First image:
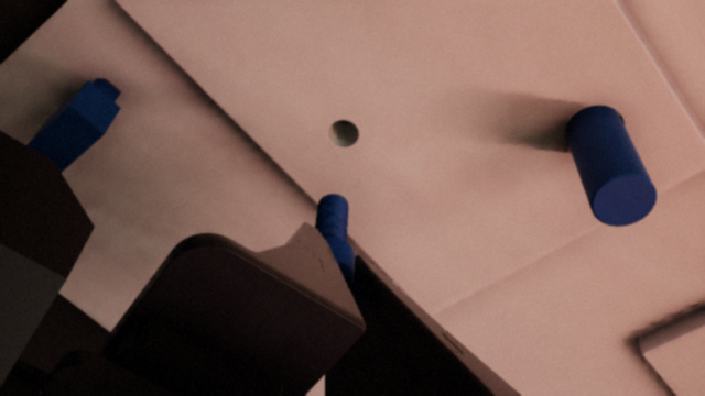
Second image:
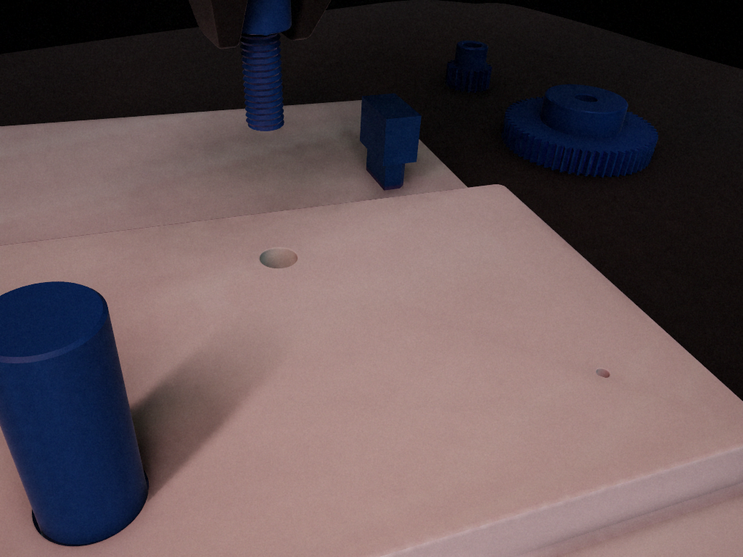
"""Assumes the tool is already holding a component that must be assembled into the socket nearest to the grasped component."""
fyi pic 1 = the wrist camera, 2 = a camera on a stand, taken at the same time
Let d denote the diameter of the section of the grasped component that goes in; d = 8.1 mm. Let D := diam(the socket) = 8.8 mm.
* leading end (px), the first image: (333, 206)
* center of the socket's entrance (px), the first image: (343, 134)
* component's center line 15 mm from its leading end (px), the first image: (329, 242)
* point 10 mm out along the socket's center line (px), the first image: (341, 151)
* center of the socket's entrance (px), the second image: (278, 257)
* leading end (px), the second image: (265, 123)
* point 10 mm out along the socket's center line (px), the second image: (277, 221)
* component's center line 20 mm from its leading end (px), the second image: (259, 28)
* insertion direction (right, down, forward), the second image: [-0.06, 0.82, 0.57]
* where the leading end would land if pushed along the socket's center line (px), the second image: (270, 254)
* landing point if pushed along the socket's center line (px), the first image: (341, 141)
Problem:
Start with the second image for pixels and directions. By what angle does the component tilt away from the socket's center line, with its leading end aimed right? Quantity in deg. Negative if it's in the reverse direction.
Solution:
1
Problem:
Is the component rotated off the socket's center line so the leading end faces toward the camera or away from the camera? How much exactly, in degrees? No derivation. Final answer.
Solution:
0°
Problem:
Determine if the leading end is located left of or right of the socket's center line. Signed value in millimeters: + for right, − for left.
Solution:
-2.0
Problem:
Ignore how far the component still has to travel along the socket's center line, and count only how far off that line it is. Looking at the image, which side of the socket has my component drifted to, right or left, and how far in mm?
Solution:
Left, 2.0 mm
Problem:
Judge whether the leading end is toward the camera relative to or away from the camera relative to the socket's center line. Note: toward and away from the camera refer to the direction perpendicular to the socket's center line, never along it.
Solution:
away
